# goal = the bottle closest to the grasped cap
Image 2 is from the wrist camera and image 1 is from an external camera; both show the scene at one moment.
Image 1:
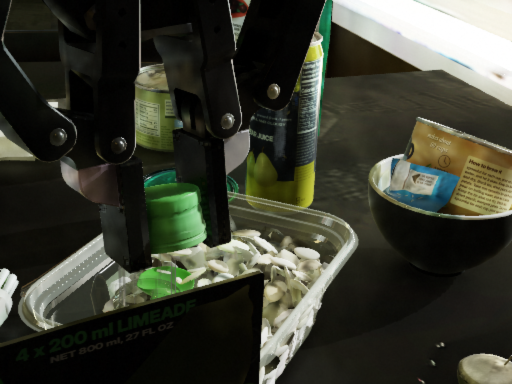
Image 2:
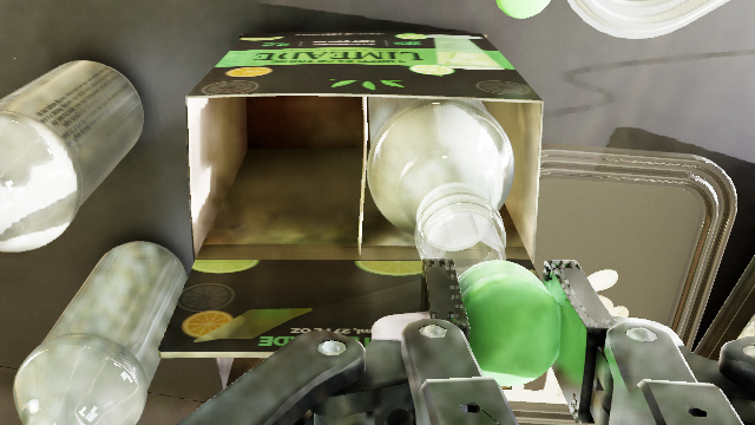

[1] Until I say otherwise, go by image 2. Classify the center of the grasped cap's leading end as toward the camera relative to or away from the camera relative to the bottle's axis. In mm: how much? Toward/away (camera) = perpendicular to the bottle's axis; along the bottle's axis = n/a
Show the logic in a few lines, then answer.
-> Image 2: leading end at [496, 309], bottle at [469, 269]
Image 1: leading end at [169, 242], bottle at [147, 263]
Let g be the gap along the axis, d the offset away from image 2's camera, and s the offset to the right in image 2
s ≈ 3.2 mm
In image 2 it looks 11.1 mm out along the axis: 0.52 g + 0.86 d - 0.02 s = 11.1
In image 1 it looks 6.7 mm out along the axis: 0.87 g - 0.35 d + 0.35 s = 6.7
Solving: g = 9.4 mm, d = 7.3 mm
Answer: 7.3 mm away

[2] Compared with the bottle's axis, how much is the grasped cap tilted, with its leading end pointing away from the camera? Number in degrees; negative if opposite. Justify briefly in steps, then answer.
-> If it were straight, the grasped cap would be seen about 35° from end-on
It's seen about 20° from end-on
Its rear end leans 35 - 20 = 15° toward the camera, so its leading end points away from the camera
Answer: 15

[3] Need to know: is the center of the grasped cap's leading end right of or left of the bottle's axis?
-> Right
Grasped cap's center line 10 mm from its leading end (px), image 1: [164, 213]
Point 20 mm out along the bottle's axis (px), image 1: [146, 210]
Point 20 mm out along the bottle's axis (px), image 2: [482, 313]
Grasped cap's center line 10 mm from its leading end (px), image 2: [503, 323]
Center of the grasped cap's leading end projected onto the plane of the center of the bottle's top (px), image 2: [489, 289]
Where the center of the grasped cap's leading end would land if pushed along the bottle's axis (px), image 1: [169, 266]

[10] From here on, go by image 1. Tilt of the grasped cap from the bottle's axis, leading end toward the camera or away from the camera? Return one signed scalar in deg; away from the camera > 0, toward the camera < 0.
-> -13

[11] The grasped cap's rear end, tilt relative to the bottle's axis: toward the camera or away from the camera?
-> Away

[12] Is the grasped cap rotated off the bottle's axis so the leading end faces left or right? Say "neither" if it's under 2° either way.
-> Right

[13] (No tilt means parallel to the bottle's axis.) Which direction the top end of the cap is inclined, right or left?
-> It is inclined to the left.
